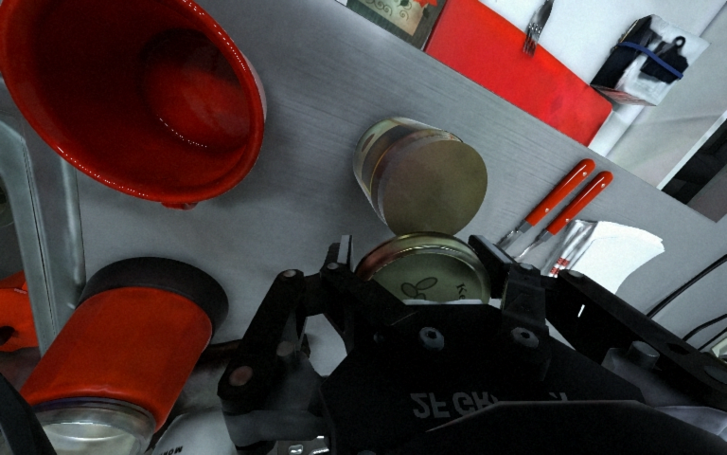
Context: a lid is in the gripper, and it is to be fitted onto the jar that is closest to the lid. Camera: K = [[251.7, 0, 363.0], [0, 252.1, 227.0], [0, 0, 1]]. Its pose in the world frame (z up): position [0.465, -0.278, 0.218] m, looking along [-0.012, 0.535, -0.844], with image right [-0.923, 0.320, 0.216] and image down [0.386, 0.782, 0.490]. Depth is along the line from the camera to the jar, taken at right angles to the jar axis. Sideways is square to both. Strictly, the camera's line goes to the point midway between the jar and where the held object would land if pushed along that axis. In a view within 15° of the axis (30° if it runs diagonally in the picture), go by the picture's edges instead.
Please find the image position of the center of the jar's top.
(436, 197)
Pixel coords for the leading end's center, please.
(416, 288)
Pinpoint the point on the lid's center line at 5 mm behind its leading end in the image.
(418, 295)
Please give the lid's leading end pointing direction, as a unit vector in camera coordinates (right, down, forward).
[-0.02, -0.48, 0.87]
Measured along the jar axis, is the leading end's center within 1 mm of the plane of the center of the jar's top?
no
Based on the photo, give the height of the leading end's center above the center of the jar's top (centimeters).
3.10 cm
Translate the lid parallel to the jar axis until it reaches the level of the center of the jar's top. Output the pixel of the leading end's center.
(398, 256)
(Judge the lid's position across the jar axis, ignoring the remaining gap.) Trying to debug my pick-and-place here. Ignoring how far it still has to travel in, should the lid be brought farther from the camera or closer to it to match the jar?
Closer
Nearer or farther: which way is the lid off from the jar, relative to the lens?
Farther
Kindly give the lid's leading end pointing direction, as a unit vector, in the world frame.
[-0.18, 0.08, -0.98]
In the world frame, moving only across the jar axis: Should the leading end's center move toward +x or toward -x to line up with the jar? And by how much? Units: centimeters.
-x, 3.32 cm
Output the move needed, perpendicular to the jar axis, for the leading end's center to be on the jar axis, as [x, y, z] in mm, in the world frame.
[-33.2, -31.0, 0.0]
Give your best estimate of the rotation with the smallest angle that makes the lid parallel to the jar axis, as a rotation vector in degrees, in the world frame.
[-5, -10, 0]
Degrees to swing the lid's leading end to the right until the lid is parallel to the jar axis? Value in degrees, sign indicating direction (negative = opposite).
-8
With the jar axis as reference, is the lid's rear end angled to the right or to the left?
left
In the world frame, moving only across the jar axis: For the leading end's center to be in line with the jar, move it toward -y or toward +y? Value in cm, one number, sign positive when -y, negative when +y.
3.10
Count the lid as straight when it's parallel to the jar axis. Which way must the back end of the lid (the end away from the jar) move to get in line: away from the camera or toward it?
Away from the camera
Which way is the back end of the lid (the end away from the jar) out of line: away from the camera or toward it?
Toward it
